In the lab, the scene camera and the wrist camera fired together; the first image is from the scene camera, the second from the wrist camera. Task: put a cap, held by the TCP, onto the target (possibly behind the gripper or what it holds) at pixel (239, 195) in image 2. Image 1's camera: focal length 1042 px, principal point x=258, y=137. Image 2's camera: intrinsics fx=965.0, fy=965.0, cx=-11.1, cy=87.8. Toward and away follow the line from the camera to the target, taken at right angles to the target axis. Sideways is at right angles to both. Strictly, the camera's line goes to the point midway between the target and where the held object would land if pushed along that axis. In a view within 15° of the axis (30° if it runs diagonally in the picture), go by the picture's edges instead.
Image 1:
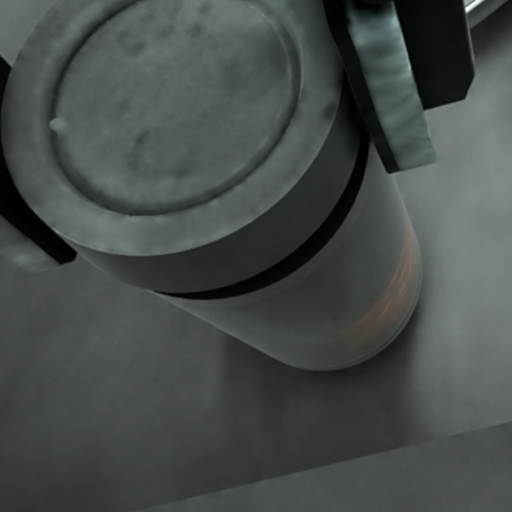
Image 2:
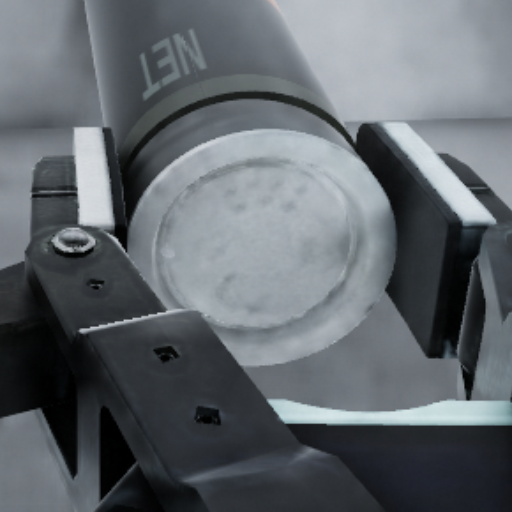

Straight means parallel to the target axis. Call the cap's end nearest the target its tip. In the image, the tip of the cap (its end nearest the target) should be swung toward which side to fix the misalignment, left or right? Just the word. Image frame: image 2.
right
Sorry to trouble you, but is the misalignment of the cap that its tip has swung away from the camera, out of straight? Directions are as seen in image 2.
Yes
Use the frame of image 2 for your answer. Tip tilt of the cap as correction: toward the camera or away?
As correction, the tip should be tilted 9° toward the camera.
